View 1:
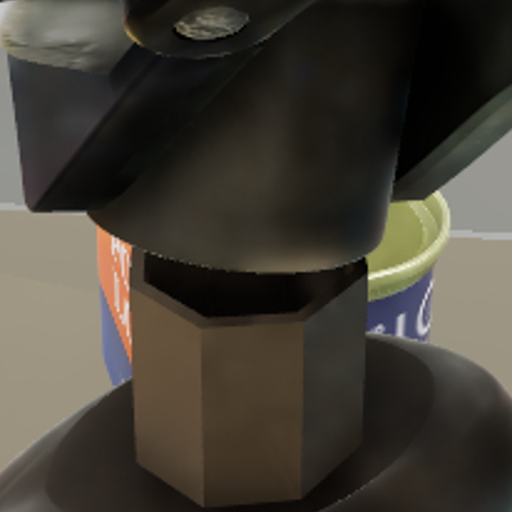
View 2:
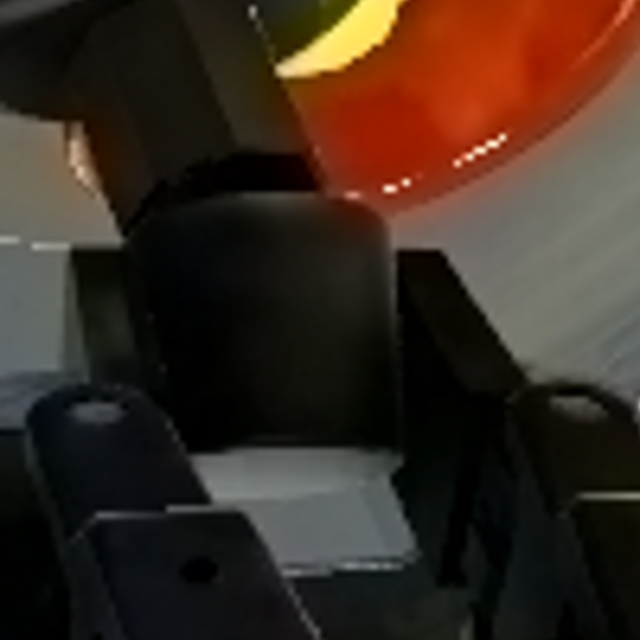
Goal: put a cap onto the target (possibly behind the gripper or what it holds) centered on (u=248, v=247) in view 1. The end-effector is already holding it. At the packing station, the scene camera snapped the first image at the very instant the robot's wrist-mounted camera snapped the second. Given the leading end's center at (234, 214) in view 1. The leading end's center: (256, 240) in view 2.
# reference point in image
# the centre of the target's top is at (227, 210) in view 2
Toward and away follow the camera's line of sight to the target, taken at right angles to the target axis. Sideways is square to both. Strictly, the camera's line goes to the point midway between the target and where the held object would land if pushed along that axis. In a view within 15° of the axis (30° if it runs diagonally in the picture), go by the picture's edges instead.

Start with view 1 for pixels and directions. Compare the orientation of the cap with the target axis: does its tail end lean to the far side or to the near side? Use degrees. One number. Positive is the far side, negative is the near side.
17
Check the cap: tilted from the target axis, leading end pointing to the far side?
No
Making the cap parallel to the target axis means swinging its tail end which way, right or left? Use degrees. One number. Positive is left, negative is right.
9
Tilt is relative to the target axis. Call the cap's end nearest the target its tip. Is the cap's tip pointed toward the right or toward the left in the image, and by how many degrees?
Toward the left, 9°
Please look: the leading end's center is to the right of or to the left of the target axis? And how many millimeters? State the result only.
Left, 1.3 mm
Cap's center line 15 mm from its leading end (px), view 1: (258, 70)
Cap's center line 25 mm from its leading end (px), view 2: (265, 462)
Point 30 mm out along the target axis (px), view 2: (318, 445)
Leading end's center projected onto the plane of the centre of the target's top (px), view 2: (242, 204)
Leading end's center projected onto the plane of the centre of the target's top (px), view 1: (235, 254)
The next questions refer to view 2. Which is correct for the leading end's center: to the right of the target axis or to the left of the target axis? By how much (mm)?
Right, 1.8 mm
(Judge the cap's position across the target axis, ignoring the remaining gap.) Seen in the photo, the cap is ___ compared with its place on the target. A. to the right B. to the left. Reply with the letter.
A
